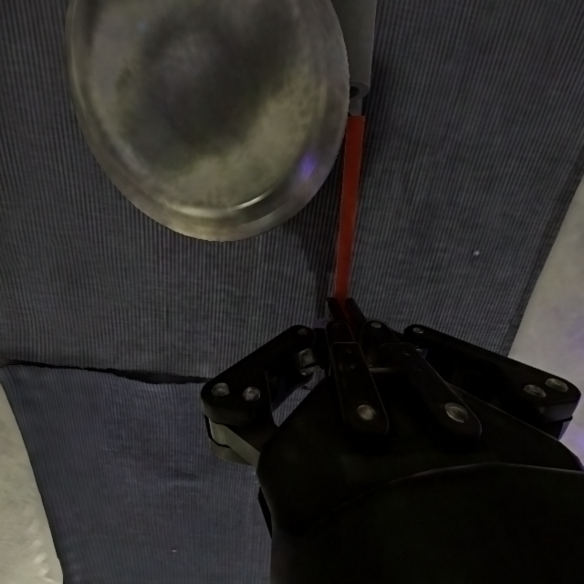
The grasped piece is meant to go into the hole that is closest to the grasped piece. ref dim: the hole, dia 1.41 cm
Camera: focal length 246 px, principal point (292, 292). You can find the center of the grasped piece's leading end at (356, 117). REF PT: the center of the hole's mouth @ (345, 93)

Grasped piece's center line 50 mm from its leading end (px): (347, 220)
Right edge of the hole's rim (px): (359, 91)
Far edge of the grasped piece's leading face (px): (355, 119)
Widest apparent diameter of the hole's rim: 29 px
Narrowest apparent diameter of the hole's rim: 13 px
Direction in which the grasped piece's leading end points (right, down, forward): [0.00, -0.91, -0.41]
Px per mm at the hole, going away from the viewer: 0.9
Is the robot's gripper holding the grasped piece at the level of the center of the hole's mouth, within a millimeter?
No
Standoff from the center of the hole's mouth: 11.4 mm
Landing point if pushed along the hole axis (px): (357, 90)
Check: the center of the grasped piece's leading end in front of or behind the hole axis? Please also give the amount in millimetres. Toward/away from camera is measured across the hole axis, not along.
In front, 2.0 mm
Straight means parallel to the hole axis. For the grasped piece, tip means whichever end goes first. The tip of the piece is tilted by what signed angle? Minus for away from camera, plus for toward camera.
+6°
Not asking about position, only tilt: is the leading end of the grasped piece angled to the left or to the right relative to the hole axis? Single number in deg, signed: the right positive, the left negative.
1
